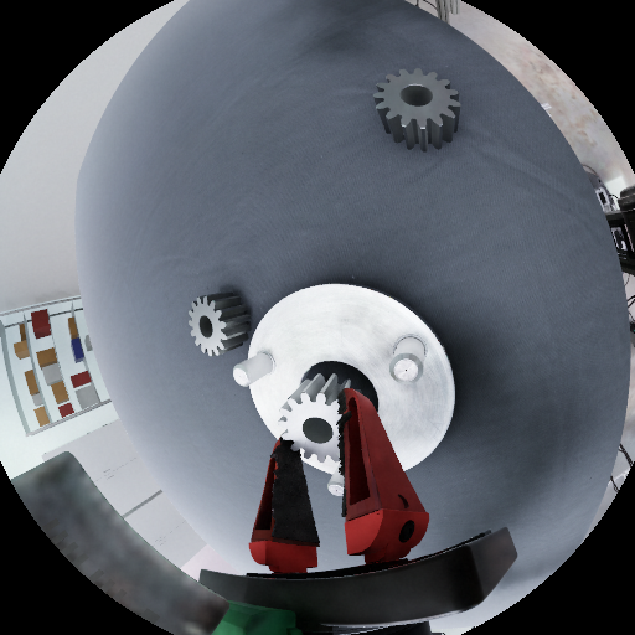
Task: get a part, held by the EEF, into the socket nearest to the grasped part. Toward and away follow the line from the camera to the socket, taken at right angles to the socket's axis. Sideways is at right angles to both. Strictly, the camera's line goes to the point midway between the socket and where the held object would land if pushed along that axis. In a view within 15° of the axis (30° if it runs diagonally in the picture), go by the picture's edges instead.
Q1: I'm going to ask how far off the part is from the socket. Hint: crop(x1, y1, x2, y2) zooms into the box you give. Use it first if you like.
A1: crop(260, 330, 390, 460)
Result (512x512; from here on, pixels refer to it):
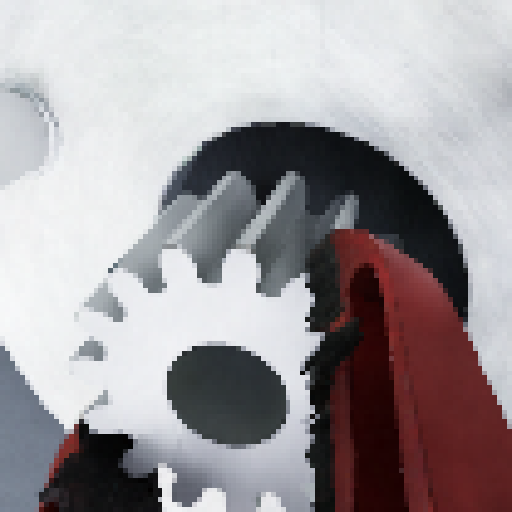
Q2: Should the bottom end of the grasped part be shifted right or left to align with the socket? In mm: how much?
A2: 0 mm
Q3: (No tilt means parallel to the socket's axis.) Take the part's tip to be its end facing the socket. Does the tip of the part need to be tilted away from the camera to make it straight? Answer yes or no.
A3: no
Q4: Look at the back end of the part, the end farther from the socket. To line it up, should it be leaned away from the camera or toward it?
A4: Away
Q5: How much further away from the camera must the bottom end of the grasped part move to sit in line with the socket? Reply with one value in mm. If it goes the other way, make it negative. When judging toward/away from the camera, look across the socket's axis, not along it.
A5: 0
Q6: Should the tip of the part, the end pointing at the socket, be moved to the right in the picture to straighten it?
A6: Yes
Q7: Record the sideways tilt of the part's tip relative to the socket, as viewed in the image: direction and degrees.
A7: Left, 4.7°
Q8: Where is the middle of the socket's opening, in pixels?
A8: [302, 276]
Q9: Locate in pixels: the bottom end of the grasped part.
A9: [277, 304]
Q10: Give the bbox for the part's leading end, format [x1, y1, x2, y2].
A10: [141, 170, 424, 422]
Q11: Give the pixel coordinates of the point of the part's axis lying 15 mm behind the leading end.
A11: [249, 355]
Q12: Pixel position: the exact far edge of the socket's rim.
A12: [228, 371]
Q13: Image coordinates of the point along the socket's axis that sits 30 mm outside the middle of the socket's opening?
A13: [217, 386]
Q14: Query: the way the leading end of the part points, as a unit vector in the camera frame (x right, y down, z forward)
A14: [0.29, -0.12, 0.95]
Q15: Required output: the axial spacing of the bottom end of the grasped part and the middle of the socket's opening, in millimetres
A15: 9
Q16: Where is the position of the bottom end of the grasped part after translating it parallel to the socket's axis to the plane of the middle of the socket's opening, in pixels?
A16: [300, 274]
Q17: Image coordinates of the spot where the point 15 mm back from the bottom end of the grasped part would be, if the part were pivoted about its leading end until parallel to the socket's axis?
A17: [234, 359]
